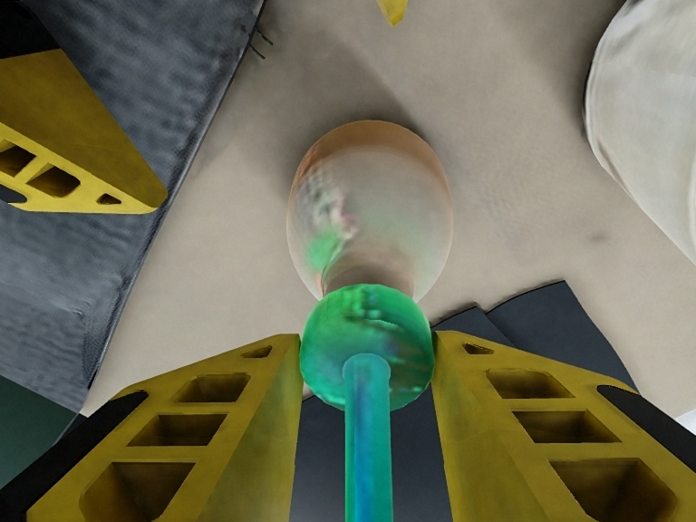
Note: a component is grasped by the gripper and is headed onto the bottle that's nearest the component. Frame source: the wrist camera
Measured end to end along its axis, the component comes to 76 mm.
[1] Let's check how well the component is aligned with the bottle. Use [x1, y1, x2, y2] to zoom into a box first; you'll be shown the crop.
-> [170, 152, 540, 522]
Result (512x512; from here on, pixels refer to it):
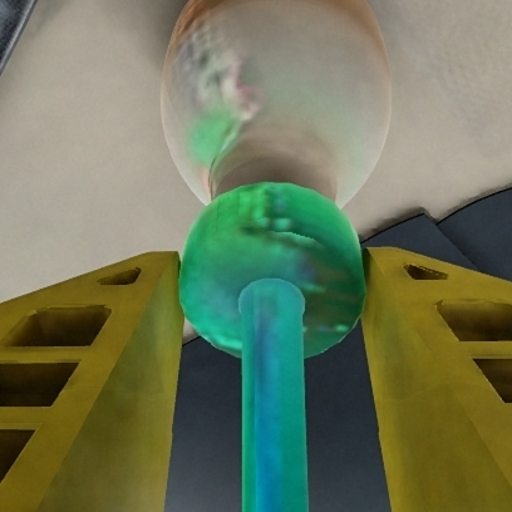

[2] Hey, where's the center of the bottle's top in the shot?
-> (272, 209)

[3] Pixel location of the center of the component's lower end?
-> (271, 254)

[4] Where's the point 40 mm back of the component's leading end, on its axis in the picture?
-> (271, 461)

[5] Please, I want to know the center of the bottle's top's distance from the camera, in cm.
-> 11.4 cm

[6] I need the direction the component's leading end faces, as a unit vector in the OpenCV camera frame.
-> [0.04, -0.47, 0.88]

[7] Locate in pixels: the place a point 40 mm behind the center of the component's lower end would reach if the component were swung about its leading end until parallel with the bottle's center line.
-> (267, 466)

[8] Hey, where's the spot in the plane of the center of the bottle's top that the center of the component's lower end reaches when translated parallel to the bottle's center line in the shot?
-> (272, 215)

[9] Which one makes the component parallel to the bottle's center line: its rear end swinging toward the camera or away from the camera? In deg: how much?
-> Away, 1.4°

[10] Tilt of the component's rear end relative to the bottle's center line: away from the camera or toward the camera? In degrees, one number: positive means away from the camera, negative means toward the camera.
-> -1.4

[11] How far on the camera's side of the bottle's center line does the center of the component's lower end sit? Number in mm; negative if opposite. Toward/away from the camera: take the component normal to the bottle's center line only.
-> -2

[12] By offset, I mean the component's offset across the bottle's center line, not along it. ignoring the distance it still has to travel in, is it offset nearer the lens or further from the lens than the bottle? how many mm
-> further from the lens, 2 mm

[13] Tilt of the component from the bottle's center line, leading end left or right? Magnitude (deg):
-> Left, 0.6°
